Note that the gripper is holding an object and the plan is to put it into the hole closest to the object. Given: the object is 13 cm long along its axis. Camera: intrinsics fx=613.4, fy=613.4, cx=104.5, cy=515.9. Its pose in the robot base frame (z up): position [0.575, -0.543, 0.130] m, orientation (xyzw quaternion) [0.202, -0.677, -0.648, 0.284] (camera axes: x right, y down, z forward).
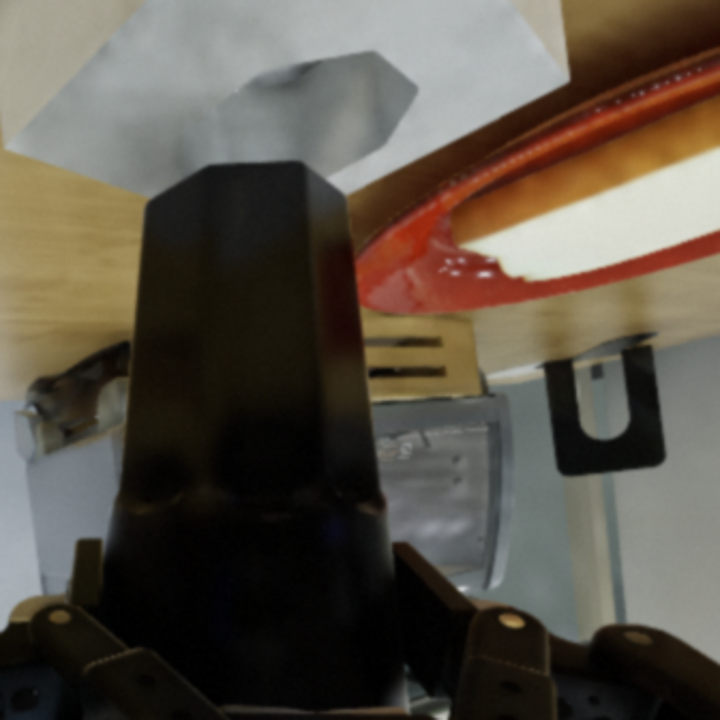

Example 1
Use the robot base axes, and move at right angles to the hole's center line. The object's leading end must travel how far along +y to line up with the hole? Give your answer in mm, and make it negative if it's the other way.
-12.2
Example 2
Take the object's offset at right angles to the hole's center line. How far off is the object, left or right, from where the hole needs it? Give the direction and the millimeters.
15.1 mm left
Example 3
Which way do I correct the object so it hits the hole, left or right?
right
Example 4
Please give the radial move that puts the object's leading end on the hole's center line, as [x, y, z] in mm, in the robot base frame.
[-9.0, -12.2, 0.0]
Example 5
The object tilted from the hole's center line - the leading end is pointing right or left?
Right
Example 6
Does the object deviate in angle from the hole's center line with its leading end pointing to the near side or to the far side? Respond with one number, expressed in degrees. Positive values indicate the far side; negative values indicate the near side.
+5.5
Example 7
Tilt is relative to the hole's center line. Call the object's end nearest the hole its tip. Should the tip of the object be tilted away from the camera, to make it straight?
No
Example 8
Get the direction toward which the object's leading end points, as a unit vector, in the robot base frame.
[-0.14, -0.04, -0.99]
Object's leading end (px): (238, 218)
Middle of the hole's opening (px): (289, 139)
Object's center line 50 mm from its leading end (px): (240, 405)
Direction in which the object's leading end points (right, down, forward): [0.01, -1.00, 0.06]
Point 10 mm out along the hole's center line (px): (294, 177)
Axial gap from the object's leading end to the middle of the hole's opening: 17.4 mm
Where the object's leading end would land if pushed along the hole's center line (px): (230, 153)
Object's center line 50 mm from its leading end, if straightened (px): (261, 406)
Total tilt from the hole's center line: 8.1 degrees
